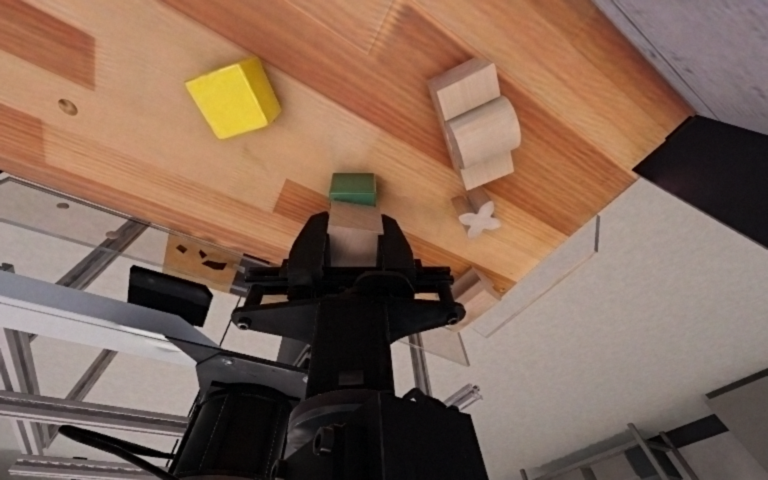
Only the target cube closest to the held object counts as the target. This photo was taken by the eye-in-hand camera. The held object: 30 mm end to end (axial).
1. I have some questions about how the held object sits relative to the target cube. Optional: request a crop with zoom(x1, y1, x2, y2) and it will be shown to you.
zoom(300, 170, 400, 270)
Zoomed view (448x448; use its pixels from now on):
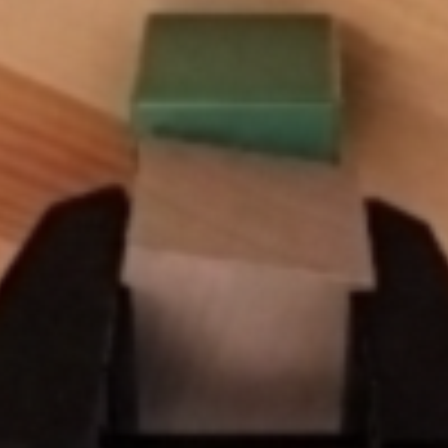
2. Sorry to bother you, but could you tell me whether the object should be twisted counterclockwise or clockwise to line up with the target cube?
Counterclockwise
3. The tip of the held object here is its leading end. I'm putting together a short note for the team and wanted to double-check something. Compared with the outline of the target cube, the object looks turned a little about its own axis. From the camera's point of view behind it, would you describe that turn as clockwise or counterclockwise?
Clockwise
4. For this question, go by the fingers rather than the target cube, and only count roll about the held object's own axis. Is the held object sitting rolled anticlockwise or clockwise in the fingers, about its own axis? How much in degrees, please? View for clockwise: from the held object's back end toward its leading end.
8.5° clockwise
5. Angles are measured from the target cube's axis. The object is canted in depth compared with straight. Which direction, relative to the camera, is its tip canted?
Away from the camera
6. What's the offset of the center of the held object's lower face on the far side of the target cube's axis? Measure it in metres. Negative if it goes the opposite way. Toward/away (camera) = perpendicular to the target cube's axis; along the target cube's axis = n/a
+0.006
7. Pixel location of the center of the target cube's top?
(238, 191)
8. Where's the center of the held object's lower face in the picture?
(237, 238)
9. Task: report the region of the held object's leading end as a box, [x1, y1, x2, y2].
[121, 131, 359, 333]
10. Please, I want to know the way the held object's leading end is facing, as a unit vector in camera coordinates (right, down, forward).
[-0.08, -0.57, 0.82]
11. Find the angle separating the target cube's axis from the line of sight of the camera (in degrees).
32.0
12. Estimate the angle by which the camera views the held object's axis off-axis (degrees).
31.6
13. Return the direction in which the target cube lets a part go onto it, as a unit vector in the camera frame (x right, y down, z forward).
[-0.06, -0.61, 0.79]
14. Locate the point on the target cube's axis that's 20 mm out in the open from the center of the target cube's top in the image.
(234, 273)
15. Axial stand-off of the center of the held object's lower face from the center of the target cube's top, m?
0.003 m
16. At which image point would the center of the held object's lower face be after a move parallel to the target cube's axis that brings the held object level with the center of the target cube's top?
(237, 227)
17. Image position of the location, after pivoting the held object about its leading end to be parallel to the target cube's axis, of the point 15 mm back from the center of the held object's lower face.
(234, 301)
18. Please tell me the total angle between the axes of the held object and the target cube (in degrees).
2.6
